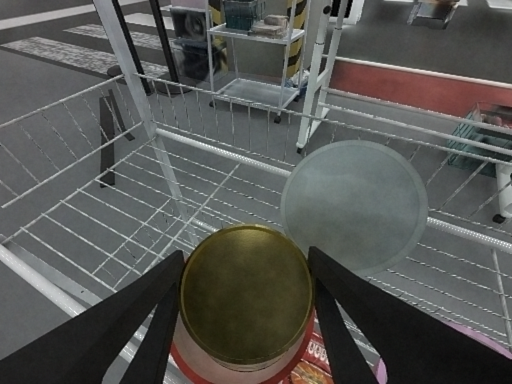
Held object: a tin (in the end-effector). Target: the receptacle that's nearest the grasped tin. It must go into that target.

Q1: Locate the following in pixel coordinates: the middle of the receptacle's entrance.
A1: [240, 297]

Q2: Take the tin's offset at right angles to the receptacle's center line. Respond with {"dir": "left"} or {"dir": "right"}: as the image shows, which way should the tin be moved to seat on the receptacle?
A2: {"dir": "left"}

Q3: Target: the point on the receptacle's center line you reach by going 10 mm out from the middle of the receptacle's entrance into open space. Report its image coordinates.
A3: [239, 291]

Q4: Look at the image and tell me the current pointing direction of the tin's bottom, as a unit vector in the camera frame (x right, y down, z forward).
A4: [-0.02, 0.67, 0.75]

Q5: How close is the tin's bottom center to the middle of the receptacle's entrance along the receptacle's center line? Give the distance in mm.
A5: 7 mm

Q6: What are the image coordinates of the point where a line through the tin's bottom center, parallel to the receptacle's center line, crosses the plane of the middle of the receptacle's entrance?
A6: [247, 308]

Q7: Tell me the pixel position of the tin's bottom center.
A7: [247, 305]

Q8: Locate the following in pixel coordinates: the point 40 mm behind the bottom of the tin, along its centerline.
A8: [247, 280]

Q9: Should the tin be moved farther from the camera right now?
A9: Yes

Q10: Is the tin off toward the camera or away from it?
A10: toward
